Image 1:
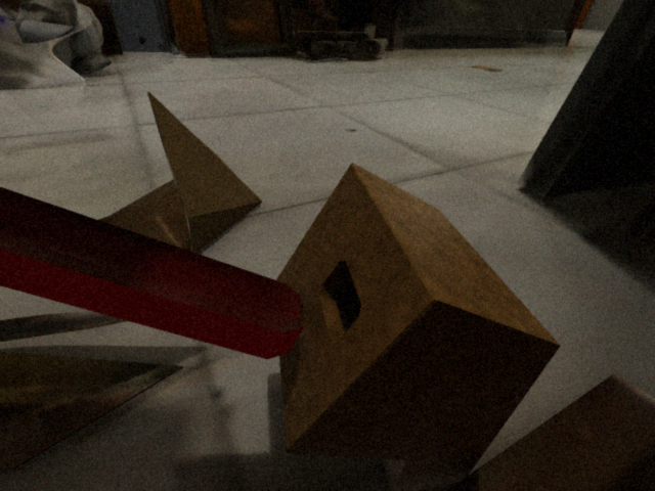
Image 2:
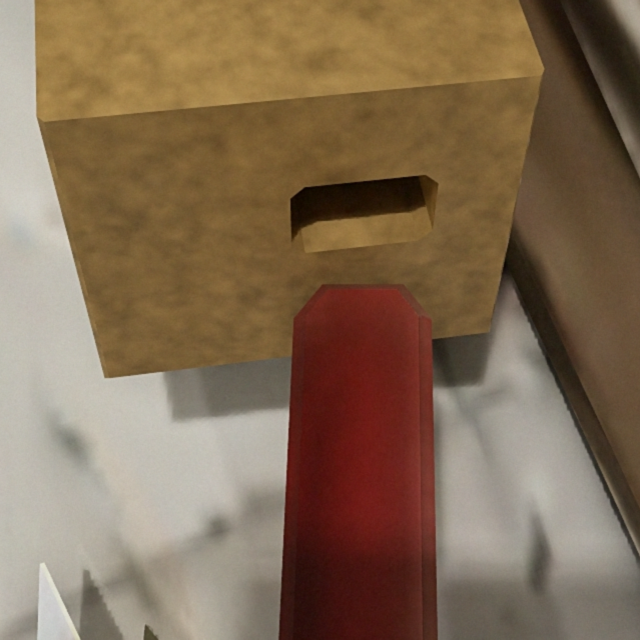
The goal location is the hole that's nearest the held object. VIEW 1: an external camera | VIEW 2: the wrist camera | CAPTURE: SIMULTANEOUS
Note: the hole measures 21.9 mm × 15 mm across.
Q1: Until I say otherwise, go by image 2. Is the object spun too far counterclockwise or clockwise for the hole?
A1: Counterclockwise
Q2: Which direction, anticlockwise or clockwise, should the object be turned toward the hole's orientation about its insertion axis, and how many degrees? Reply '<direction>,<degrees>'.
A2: clockwise,4
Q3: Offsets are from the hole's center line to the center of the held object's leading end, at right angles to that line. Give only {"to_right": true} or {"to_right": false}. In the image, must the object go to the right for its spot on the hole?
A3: {"to_right": true}
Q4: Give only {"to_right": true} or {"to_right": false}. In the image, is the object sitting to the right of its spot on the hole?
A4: {"to_right": false}
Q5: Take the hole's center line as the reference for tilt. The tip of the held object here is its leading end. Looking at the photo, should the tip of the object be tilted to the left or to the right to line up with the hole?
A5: To the left.
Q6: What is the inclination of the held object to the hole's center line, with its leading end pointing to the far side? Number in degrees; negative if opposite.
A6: -4
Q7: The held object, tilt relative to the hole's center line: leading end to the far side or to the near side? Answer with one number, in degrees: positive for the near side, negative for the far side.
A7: 4
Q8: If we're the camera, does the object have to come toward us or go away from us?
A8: toward us
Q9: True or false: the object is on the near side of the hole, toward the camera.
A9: False
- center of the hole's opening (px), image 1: (338, 299)
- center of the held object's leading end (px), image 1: (296, 325)
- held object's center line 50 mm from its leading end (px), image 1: (114, 268)
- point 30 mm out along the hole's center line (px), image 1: (234, 267)
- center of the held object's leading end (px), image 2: (364, 300)
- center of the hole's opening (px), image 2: (363, 214)
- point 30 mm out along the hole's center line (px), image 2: (401, 382)
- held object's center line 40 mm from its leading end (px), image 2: (358, 547)
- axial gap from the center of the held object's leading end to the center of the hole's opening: 6 mm
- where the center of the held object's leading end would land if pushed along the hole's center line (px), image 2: (358, 272)
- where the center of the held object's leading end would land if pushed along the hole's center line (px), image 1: (312, 329)
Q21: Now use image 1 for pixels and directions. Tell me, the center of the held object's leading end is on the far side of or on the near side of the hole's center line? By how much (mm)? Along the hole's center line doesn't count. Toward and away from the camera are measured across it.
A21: far side, 10 mm
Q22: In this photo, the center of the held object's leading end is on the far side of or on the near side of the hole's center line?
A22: far side
